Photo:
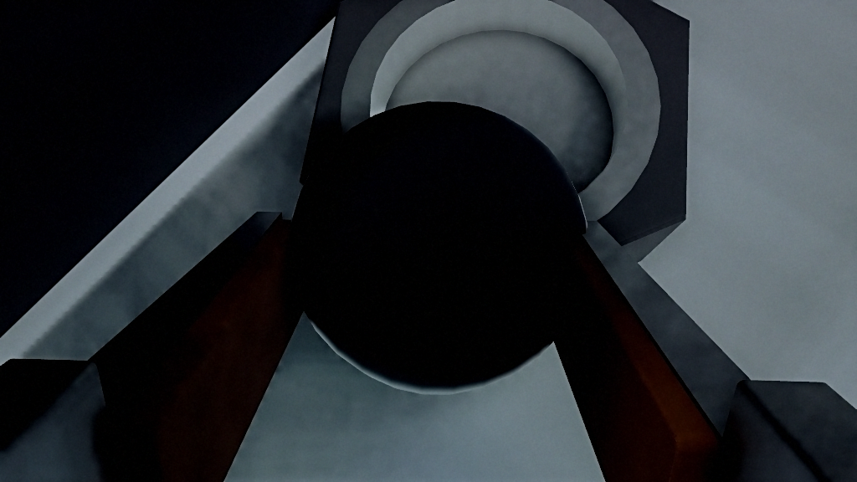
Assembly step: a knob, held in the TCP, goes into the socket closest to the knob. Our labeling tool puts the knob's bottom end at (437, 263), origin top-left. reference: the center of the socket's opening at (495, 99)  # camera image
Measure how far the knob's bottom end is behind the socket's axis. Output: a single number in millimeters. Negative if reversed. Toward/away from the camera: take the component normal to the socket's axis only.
-33.3

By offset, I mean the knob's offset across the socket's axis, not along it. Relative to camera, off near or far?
Near

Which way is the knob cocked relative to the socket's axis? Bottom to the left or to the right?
left

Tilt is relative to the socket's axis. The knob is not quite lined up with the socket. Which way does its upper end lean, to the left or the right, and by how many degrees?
To the right, 6°

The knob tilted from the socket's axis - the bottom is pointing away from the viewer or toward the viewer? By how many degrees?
0°

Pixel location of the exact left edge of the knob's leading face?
(309, 270)

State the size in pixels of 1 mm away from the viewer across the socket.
4.5

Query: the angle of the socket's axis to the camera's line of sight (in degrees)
31°

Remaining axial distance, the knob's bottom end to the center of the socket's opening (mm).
4.3 mm

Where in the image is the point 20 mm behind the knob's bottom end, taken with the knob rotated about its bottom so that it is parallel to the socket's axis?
(424, 228)

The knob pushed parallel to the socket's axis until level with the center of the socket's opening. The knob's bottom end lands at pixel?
(439, 269)
